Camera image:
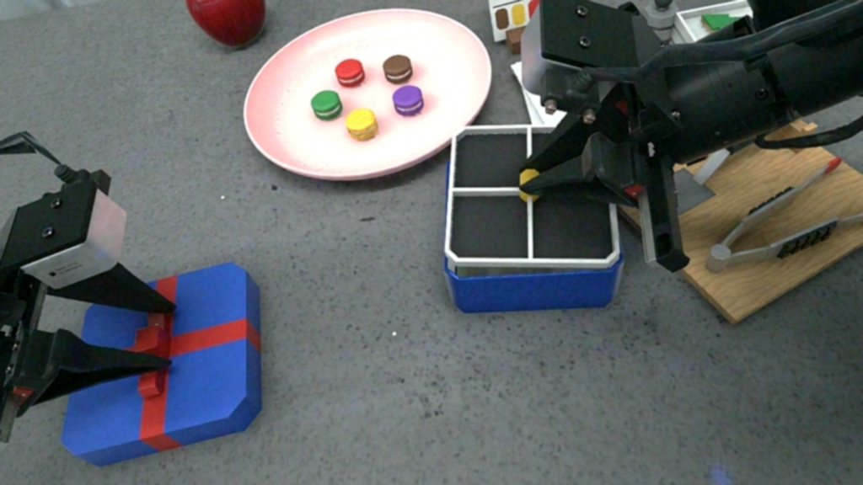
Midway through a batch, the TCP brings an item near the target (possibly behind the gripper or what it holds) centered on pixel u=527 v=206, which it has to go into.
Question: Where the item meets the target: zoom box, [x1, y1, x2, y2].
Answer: [410, 50, 740, 380]
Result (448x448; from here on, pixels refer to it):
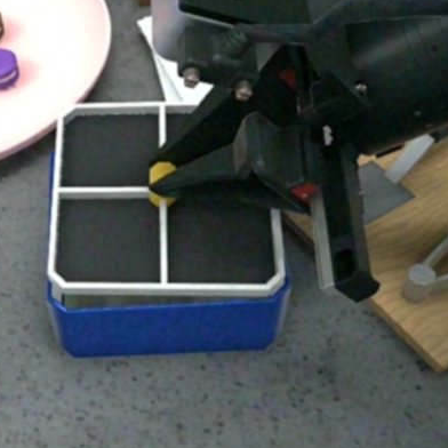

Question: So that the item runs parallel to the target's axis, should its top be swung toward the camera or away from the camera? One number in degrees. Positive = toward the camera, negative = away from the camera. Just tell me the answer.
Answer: -8

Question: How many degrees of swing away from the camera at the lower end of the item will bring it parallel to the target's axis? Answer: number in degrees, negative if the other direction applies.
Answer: -8

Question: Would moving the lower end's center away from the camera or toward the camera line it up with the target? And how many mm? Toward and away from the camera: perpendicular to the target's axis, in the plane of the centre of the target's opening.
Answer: away, 0.7 mm

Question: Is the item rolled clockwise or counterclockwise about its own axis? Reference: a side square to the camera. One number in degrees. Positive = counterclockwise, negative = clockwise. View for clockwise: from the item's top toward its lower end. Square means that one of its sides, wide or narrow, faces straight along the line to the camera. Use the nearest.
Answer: 3

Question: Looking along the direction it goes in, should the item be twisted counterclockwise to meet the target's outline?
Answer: Yes.

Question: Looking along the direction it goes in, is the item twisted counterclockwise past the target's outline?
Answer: No.

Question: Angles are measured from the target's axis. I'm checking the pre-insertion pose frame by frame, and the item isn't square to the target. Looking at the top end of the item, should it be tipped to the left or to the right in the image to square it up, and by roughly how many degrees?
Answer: To the left, about 2°

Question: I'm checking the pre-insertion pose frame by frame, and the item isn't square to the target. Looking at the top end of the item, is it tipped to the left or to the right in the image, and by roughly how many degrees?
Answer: To the right, about 2°
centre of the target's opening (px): (159, 212)
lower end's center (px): (162, 198)
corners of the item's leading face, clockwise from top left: (60, 114), (266, 110), (283, 297), (48, 295)
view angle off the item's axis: 32°
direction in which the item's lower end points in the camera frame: [0.12, 0.47, 0.88]
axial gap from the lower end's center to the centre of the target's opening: 11.8 mm
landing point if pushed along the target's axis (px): (162, 213)
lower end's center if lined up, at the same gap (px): (159, 197)
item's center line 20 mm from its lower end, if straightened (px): (162, 172)
